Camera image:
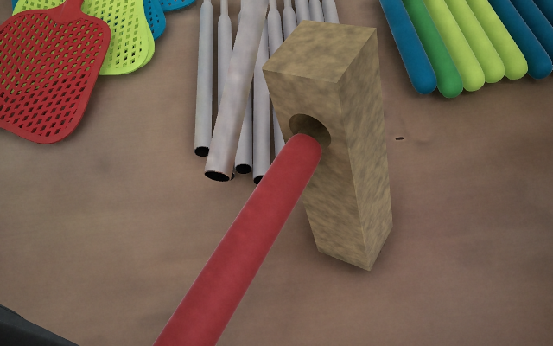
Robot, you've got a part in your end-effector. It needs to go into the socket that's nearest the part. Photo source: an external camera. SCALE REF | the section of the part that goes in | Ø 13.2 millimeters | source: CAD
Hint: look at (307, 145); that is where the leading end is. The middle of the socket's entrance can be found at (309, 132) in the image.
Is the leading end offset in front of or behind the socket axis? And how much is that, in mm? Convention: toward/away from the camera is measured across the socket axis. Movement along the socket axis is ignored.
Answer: 5 mm behind
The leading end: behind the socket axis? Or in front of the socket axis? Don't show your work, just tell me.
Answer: behind
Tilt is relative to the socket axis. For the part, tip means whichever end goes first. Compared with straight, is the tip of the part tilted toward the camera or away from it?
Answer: The tip is tilted 2° away from the camera.
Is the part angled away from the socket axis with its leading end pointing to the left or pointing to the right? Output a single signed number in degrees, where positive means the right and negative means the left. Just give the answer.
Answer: -3
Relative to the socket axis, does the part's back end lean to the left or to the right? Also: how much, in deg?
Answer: 3° right
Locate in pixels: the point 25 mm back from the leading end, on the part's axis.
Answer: (272, 201)
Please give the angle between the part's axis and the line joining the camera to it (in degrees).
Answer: 55
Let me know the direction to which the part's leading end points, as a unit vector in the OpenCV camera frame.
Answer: [0.46, -0.73, 0.50]
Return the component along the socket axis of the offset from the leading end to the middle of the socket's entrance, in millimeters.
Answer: 1
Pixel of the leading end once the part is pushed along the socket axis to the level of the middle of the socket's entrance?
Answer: (308, 142)
